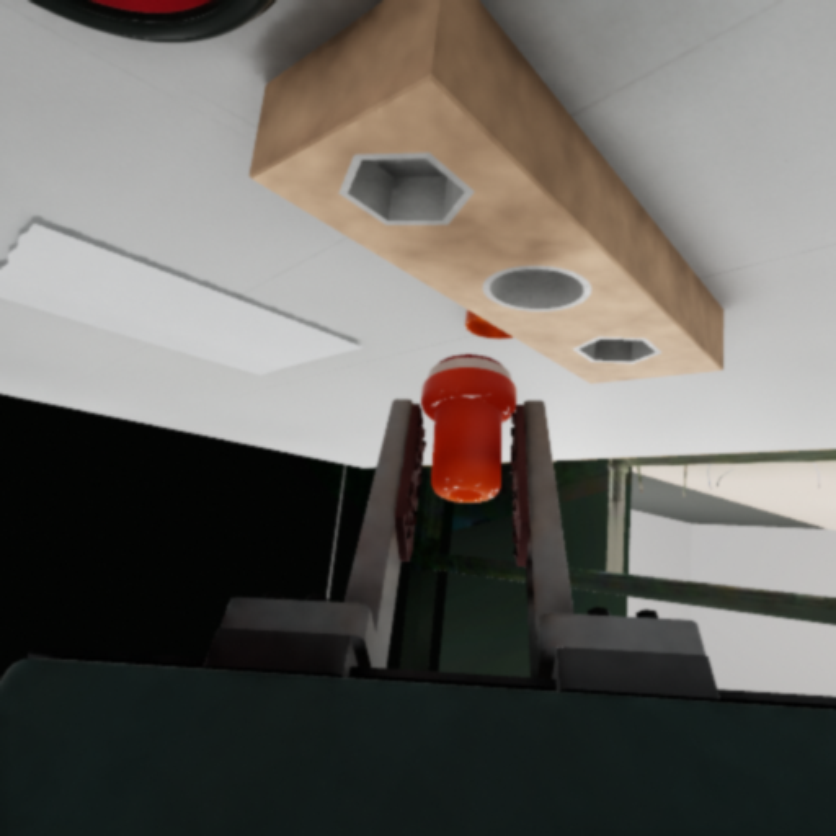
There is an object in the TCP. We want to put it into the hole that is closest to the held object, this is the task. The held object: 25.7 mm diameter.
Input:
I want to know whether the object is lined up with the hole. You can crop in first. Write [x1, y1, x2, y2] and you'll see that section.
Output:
[300, 60, 670, 430]
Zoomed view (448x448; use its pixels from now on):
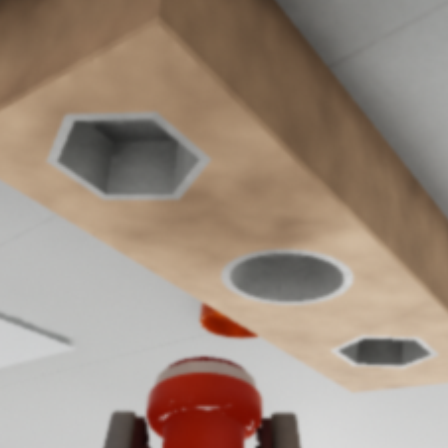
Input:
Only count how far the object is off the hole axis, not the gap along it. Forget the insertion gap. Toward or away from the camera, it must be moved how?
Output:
Away from the camera
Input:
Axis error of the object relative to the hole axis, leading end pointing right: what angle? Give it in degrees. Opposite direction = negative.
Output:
-4
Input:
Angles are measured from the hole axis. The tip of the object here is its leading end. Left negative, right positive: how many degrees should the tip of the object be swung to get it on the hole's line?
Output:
4°
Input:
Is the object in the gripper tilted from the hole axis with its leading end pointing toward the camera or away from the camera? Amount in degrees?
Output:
away, 13°
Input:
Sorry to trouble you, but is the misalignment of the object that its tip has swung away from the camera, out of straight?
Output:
Yes
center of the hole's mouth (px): (286, 279)
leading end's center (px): (205, 379)
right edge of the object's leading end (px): (253, 380)
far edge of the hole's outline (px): (281, 301)
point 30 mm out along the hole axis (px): (277, 402)
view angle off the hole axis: 65°
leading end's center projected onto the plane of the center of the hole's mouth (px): (215, 272)
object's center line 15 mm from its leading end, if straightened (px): (199, 443)
